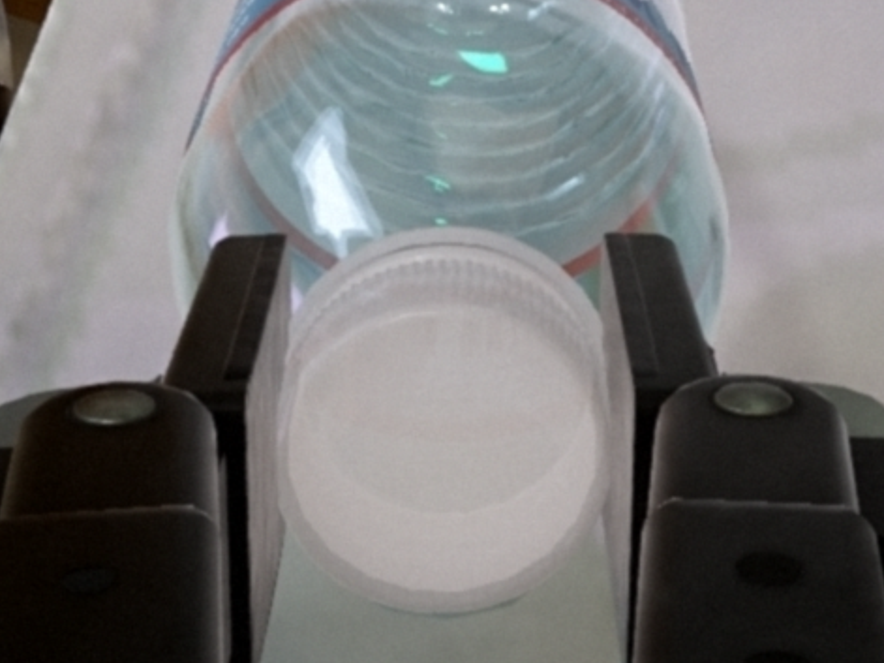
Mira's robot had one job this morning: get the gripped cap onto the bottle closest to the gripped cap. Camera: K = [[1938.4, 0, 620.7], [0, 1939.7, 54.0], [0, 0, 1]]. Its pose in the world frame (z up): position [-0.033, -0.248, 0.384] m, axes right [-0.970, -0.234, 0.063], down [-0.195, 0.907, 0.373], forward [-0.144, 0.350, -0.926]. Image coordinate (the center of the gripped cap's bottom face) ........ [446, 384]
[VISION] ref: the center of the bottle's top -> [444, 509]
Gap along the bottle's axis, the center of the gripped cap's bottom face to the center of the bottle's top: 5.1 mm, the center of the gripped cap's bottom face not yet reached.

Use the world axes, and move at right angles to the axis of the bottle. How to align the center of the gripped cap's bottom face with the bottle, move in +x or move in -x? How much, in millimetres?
-x, 3.0 mm
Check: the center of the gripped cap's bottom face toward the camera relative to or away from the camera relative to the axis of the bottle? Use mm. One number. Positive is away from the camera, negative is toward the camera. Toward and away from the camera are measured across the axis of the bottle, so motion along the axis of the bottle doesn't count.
-16.1
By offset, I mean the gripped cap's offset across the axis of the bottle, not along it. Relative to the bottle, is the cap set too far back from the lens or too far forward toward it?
Too far forward toward the lens, 16.1 mm.
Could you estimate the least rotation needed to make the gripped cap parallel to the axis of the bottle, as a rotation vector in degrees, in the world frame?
[-7, -1, 0]
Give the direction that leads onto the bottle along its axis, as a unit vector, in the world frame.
[0.00, 0.00, -1.00]
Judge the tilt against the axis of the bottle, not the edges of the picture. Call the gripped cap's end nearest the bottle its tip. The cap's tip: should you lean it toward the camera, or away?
toward
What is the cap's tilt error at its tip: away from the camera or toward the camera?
The tip is off by 7° away from the camera.
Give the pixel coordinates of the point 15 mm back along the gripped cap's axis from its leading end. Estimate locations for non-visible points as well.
[442, 465]
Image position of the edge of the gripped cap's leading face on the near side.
[452, 224]
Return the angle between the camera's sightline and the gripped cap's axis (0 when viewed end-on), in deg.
24°
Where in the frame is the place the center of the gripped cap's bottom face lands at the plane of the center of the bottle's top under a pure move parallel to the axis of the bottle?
[447, 353]
